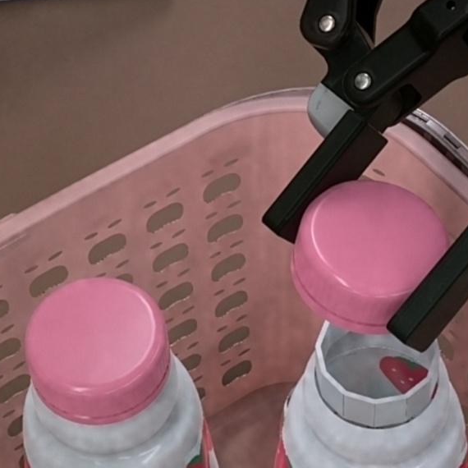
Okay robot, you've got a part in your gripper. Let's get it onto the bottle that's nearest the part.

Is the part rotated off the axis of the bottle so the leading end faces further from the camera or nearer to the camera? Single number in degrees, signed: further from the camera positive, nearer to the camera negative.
-5

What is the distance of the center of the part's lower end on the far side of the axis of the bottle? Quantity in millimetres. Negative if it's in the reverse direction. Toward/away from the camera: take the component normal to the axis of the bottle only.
+4.4

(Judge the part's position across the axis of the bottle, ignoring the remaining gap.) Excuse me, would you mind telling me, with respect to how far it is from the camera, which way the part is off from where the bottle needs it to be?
Too far from the camera

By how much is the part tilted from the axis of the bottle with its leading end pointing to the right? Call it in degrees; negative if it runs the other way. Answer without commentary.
-9

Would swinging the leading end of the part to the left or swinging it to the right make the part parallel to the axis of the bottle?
Right
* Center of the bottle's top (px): [377, 349]
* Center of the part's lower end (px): [365, 272]
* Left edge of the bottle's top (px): [315, 346]
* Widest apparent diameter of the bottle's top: 124 px
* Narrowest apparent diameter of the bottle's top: 105 px
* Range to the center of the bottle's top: 50.8 cm
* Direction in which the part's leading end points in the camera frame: [-0.14, 0.65, 0.74]
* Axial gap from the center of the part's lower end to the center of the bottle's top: 31.9 mm
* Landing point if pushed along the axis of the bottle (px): [363, 334]
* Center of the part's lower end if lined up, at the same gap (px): [380, 287]
